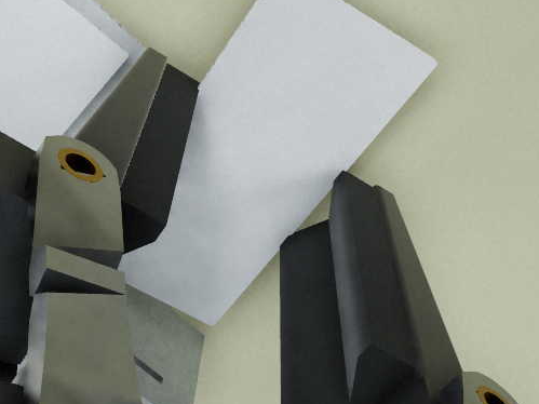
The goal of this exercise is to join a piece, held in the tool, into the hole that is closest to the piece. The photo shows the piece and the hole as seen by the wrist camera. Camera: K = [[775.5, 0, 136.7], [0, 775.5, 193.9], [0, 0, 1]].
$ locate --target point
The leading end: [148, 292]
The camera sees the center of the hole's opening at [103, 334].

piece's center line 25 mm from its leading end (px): [209, 212]
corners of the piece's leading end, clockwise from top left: [81, 257], [212, 323], [213, 327], [80, 260]
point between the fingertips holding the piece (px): [241, 168]
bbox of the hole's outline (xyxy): [41, 283, 163, 384]
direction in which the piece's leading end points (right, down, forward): [-0.50, 0.72, 0.48]
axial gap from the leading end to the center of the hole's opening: 11.2 mm
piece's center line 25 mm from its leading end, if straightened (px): [226, 228]
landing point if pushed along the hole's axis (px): [116, 318]
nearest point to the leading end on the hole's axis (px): [136, 308]
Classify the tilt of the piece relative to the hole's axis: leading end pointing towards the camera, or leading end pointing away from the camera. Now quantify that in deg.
2° away
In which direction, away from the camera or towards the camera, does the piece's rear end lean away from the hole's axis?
towards
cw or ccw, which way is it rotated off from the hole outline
ccw
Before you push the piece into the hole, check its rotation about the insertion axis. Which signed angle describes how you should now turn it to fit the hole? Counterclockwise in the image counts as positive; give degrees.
-6°
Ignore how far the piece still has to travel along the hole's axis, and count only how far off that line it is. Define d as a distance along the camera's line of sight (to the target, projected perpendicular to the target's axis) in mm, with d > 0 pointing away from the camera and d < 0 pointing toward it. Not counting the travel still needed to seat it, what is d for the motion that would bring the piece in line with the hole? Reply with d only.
-7.4
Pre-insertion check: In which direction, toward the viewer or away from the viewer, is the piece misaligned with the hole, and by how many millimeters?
Away from the viewer, 7.4 mm
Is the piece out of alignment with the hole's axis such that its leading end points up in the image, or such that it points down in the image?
down
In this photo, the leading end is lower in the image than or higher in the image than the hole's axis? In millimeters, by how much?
0.9 mm higher
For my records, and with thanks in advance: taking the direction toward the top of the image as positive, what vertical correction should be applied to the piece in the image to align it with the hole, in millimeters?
-0.9 mm
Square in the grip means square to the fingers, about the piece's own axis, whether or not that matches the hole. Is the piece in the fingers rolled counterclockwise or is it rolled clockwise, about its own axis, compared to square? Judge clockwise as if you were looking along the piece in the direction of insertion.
counterclockwise
